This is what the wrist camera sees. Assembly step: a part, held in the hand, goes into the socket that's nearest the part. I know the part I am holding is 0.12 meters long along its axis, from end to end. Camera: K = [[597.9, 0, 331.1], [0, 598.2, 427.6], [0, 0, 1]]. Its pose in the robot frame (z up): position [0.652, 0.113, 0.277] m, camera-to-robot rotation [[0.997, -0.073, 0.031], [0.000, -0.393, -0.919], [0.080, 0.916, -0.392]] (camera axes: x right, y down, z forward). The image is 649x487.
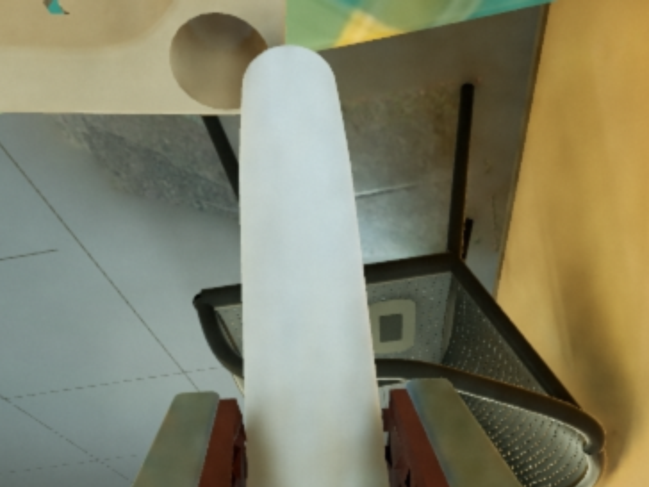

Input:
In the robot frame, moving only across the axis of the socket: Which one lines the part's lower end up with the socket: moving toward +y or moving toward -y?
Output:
+y
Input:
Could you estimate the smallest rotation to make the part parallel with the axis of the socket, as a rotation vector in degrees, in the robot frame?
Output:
[-2, 0, 0]
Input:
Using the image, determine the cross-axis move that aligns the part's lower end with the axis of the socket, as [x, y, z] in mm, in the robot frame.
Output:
[-10.6, 2.0, 0.0]
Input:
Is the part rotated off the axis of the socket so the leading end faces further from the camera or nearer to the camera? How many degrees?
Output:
2 degrees nearer
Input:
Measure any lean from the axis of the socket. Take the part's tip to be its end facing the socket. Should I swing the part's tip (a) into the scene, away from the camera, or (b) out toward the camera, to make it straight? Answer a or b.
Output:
a
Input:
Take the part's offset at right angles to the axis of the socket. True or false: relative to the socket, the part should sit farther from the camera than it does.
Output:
False
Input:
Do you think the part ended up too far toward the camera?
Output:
No
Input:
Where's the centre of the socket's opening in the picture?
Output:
(221, 64)
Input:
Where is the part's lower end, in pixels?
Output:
(289, 87)
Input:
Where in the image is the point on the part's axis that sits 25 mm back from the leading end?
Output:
(298, 211)
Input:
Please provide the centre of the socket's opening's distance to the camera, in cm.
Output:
11.4 cm
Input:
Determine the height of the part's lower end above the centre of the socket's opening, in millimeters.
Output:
3.7
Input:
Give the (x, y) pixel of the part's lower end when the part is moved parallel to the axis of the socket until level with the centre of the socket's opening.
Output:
(288, 72)
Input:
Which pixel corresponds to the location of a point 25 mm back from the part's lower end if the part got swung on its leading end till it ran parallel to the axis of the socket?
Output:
(298, 206)
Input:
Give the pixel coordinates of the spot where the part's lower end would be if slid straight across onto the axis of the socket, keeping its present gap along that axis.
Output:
(221, 80)
